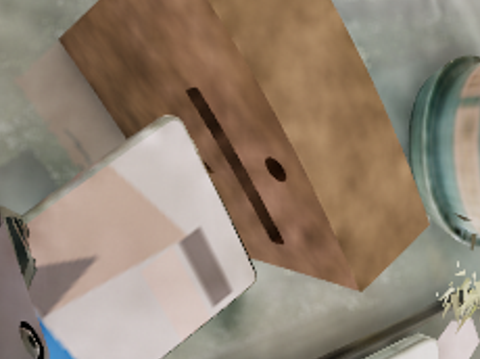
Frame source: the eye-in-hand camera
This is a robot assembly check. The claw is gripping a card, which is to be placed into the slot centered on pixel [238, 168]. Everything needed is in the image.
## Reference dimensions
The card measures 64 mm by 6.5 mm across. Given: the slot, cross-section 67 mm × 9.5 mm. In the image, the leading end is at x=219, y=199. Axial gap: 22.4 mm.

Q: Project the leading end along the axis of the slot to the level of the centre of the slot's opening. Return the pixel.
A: x=268, y=161
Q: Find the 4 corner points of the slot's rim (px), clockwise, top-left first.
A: x=184, y=90, x=196, y=86, x=285, y=245, x=271, y=242
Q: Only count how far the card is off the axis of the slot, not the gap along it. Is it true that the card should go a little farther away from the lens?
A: Yes
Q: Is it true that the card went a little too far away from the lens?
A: No
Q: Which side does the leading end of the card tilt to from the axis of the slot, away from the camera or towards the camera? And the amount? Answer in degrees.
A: 0 deg
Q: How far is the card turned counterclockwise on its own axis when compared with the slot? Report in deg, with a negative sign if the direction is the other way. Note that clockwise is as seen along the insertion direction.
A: -8
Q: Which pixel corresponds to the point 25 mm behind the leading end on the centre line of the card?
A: x=158, y=246
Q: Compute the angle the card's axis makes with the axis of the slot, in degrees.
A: 0
